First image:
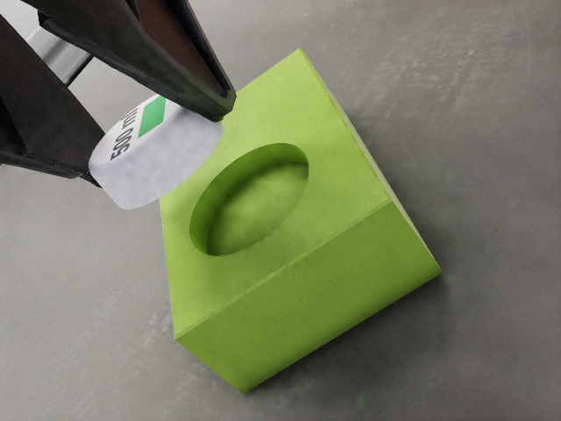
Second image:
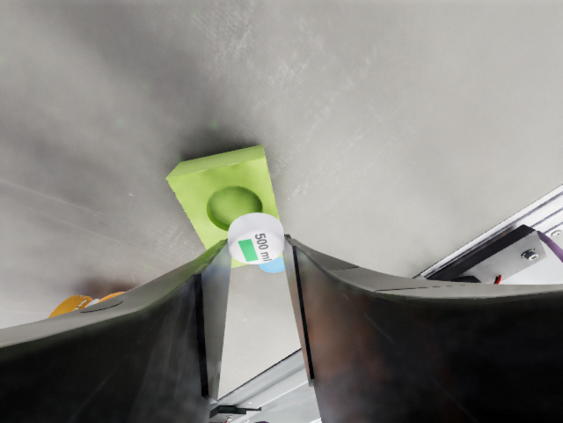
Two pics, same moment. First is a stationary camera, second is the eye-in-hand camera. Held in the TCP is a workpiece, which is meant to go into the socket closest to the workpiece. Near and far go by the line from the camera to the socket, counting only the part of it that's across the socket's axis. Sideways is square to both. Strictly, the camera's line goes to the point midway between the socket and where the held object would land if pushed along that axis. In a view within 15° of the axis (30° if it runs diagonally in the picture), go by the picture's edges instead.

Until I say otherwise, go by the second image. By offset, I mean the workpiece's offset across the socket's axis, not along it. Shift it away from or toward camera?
Toward
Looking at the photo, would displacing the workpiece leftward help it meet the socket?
Yes
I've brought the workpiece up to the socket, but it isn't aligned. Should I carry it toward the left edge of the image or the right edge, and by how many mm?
The left edge, 13.3 mm
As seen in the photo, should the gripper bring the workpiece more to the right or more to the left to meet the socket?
It should bring it more to the left.
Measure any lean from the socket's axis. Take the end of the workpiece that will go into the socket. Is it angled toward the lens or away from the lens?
Toward the lens
